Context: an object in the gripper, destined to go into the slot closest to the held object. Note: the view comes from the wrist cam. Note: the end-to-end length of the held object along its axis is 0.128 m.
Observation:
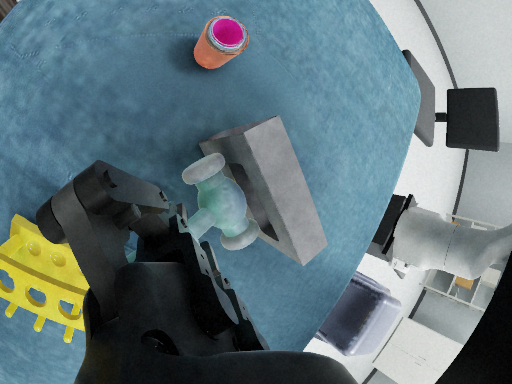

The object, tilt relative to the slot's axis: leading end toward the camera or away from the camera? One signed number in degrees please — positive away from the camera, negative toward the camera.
23
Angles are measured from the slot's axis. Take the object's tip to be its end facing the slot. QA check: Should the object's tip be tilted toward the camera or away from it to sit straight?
The tip should be tilted 23° toward the camera.
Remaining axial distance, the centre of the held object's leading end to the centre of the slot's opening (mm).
6.6 mm
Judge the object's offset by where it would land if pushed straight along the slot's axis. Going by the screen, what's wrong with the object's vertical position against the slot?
It's high
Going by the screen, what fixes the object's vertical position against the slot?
Bring it lower
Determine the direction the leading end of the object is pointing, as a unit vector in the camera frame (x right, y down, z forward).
[0.53, -0.53, 0.66]
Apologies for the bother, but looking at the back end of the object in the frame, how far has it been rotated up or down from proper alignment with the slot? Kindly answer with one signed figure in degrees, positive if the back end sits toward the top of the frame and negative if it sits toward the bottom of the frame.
-9°
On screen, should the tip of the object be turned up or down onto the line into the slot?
down
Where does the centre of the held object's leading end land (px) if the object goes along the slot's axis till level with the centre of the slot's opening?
[242, 186]
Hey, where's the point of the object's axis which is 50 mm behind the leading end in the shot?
[194, 227]
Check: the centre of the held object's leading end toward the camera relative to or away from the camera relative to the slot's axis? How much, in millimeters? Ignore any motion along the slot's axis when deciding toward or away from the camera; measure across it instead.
Hard to tell from this view: somewhere between 2.0 mm toward and 10.0 mm away. I'd look again from closer, or from another side.
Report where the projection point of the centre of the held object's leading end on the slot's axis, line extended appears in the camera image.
[247, 207]
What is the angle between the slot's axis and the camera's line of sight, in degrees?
73°
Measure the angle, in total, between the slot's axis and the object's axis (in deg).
25°
